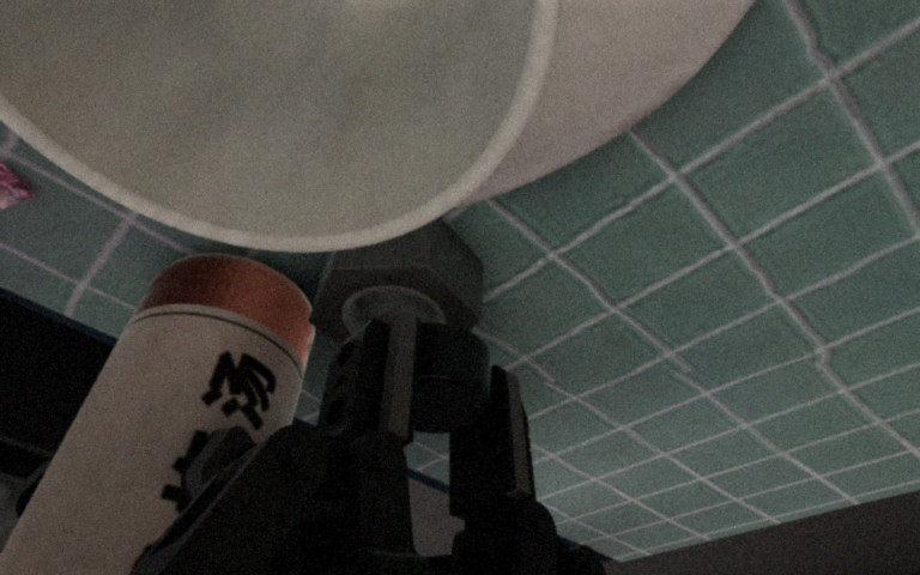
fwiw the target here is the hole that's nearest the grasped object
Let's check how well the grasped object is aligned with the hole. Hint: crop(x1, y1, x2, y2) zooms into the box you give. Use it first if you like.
crop(210, 110, 590, 490)
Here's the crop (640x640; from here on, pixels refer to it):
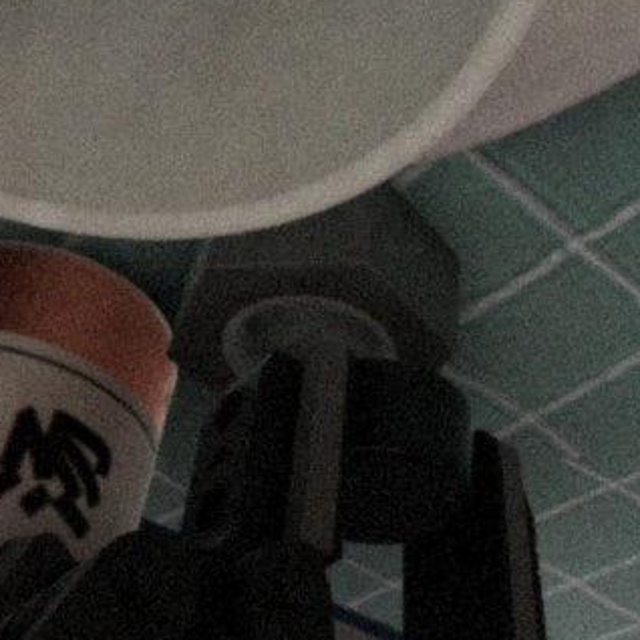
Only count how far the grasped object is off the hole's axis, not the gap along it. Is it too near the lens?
Yes
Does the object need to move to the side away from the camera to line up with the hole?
Yes
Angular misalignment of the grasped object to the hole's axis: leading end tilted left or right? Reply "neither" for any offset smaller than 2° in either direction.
neither
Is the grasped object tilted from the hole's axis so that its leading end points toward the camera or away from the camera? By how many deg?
0°
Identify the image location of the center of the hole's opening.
(309, 354)
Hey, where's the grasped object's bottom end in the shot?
(381, 415)
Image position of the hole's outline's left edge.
(231, 345)
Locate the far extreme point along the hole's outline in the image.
(306, 401)
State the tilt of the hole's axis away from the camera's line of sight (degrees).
52°
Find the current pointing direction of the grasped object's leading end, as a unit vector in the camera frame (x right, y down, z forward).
[0.05, -0.74, 0.67]
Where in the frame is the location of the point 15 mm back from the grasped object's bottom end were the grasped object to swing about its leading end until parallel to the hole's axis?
(374, 493)
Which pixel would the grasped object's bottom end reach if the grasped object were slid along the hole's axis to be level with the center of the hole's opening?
(391, 294)
